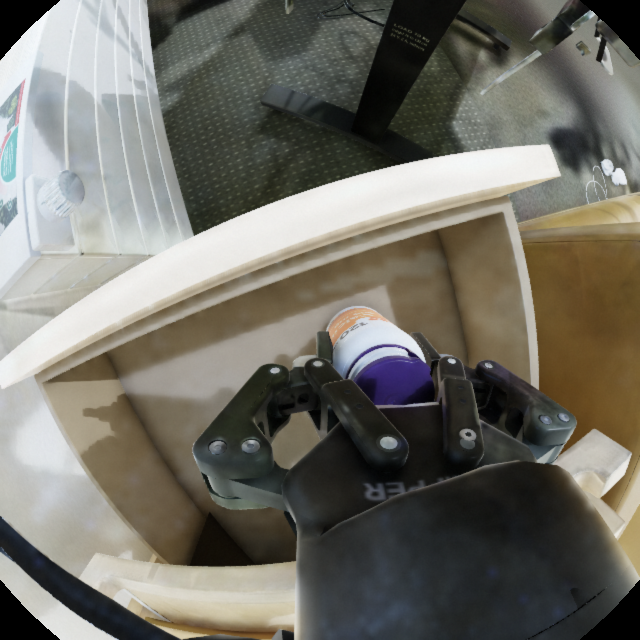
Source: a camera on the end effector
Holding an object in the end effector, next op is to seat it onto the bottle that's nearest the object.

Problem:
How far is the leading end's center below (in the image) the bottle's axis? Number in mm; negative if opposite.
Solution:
0.5

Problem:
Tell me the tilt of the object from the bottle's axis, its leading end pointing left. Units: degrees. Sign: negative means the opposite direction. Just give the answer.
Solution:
1

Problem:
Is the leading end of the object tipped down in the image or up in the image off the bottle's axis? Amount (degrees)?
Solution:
0°
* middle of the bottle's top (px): [390, 392]
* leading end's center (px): [391, 396]
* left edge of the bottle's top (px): [350, 394]
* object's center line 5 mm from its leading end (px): [394, 401]
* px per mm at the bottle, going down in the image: 2.0
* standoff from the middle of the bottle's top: 2.7 mm
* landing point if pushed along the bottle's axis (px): [390, 394]
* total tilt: 1°
